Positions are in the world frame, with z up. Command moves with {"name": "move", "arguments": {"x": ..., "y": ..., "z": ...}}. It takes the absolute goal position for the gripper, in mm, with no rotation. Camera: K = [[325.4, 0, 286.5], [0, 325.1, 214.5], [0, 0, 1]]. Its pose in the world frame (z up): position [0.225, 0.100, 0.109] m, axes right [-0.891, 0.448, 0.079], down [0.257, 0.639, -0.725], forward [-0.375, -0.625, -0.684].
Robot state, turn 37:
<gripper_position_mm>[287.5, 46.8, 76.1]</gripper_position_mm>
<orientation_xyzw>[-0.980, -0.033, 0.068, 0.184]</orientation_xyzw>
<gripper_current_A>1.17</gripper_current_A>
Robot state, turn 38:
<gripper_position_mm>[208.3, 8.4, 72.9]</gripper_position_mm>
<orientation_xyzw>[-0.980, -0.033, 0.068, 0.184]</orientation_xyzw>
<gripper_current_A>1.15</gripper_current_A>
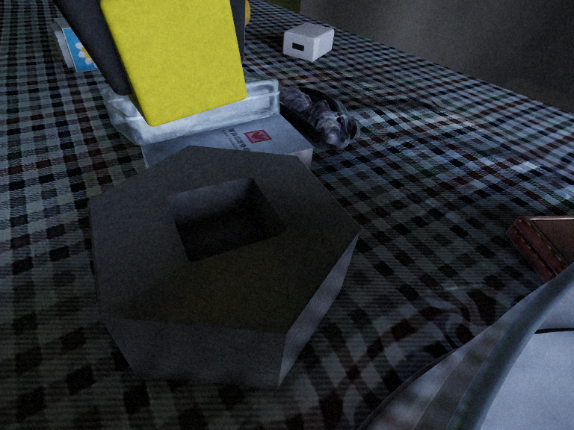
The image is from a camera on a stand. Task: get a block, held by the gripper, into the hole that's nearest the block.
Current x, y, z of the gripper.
[208.3, 8.4, 72.9]
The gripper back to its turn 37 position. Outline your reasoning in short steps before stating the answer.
Now at [208.3, 8.4, 72.9]
Move by [79.2, 38.4, 3.2]
x: 208.3 + 79.2 = 287.5
y: 8.4 + 38.4 = 46.8
z: 72.9 + 3.2 = 76.1
So: {"name": "move", "arguments": {"x": 287.5, "y": 46.8, "z": 76.1}}
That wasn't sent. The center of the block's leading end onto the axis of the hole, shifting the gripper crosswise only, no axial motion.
{"name": "move", "arguments": {"x": 204.8, "y": 26.6, "z": 72.9}}
